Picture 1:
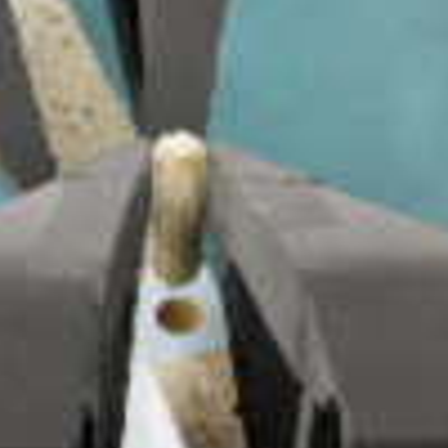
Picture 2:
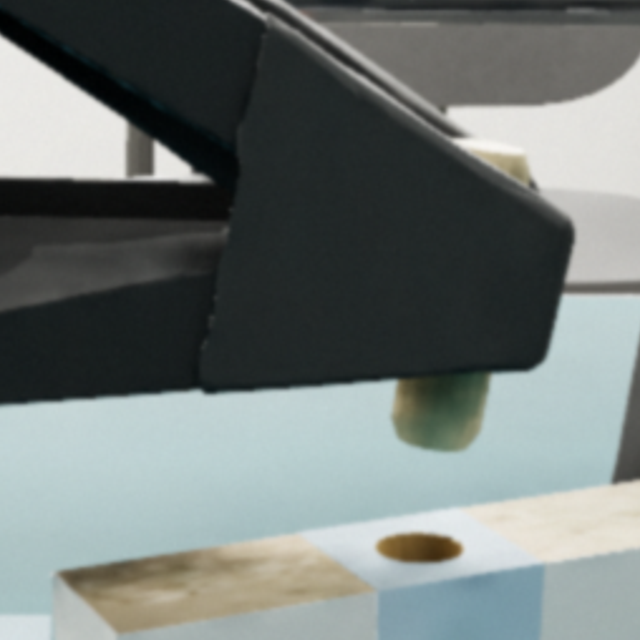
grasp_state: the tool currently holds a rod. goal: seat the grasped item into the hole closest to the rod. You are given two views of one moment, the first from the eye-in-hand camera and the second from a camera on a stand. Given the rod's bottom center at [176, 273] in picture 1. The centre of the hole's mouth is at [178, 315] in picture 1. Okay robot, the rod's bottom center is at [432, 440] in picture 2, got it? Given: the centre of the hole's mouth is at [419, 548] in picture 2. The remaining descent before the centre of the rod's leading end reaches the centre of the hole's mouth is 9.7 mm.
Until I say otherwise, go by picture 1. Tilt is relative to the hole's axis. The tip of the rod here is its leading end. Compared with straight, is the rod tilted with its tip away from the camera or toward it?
It's tilted with its tip toward the camera.
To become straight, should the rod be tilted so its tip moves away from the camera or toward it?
It should be tilted so its tip moves away from the camera.
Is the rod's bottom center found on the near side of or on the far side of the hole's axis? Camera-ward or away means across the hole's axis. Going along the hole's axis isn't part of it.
Far side
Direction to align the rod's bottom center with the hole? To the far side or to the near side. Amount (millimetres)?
1 mm to the near side
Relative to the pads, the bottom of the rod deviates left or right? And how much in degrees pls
0 deg
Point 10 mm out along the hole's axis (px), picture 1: [179, 275]
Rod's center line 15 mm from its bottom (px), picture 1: [178, 198]
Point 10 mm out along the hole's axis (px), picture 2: [425, 439]
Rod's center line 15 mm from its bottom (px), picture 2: [464, 267]
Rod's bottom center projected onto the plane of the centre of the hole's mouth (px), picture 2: [426, 545]
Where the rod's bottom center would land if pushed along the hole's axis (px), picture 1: [175, 312]
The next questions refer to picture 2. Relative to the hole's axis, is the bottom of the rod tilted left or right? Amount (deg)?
7 deg left
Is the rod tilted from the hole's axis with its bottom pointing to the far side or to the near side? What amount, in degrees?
1 deg to the near side
